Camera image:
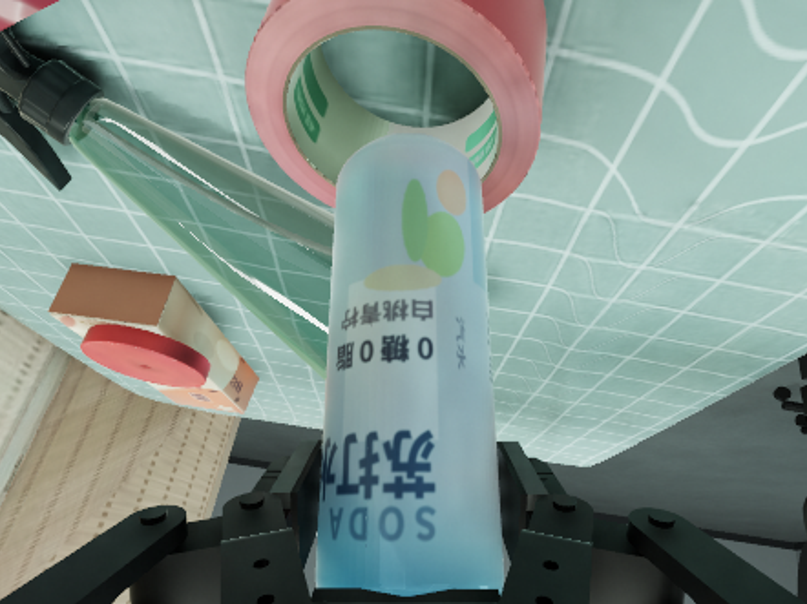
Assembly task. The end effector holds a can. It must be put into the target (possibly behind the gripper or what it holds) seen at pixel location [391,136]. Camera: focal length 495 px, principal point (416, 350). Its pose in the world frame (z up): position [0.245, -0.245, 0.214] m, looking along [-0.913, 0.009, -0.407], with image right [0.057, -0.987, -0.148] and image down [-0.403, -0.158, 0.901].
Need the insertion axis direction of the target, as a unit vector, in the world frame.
[0.00, 0.00, -1.00]
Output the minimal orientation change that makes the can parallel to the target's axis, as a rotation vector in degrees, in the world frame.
[-9, 5, 0]
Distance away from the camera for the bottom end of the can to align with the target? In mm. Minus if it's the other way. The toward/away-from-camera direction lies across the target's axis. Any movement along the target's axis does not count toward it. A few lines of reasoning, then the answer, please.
Leading end at (409, 174), target at (391, 136)
Gap along the axis ≈ 6.1 mm
Pushed straight in, it lands at (411, 161)
Its miss has a component of 19.8 px farther from the camera
Scale that way ≈ 2.13 px/mm
Offset = 19.8 / 2.13 = 9.3 mm
Answer: -9.3
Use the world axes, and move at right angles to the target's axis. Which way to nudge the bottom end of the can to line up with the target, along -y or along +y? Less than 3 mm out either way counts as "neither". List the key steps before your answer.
Move right ≈ -8.8 mm, along [-0.13, -0.99, 0.00]
Move farther from the camera ≈ -9.3 mm, along [-0.99, 0.13, 0.00]
y: -8.8 × -0.99 + -9.3 × 0.13 = 7.5 mm
Answer: +y
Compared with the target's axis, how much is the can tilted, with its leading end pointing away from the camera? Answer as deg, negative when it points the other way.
-4
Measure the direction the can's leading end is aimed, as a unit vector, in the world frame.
[0.09, 0.16, -0.98]
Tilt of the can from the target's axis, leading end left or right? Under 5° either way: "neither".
left
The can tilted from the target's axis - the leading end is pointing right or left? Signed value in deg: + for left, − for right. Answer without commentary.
10
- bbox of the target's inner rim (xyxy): [286, 30, 498, 208]
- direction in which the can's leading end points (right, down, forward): [-0.01, -0.95, 0.32]
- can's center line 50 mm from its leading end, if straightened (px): (385, 291)
